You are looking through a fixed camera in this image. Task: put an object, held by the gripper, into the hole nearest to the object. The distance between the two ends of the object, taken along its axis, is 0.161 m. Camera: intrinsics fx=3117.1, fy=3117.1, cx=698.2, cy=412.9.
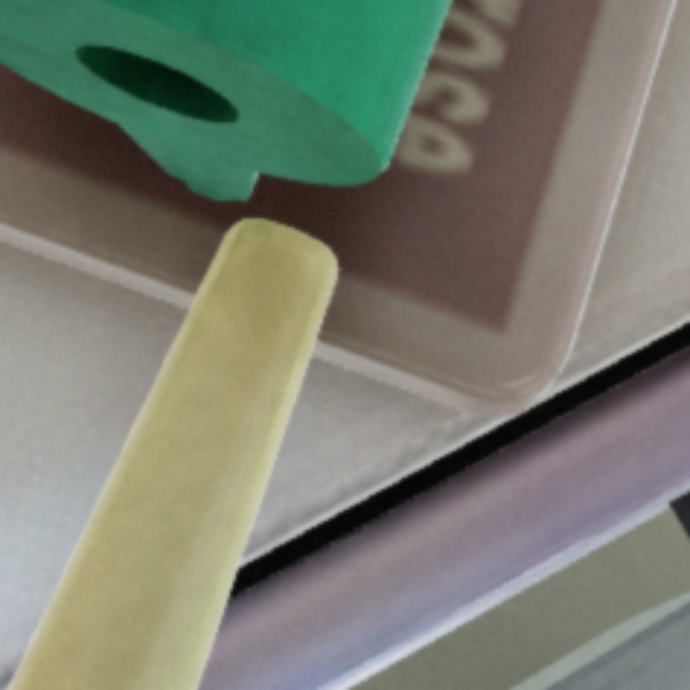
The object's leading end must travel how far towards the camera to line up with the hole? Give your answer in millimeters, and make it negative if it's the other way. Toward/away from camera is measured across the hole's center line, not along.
1
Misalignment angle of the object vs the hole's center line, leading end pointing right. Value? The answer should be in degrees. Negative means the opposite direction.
0
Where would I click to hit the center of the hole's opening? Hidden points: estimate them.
[157, 84]
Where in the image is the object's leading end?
[289, 234]
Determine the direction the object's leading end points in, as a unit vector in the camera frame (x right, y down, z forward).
[0.33, -0.92, 0.19]
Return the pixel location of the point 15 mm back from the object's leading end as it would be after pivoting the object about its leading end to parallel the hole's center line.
[199, 466]
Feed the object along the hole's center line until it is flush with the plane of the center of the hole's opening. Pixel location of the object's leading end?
[321, 153]
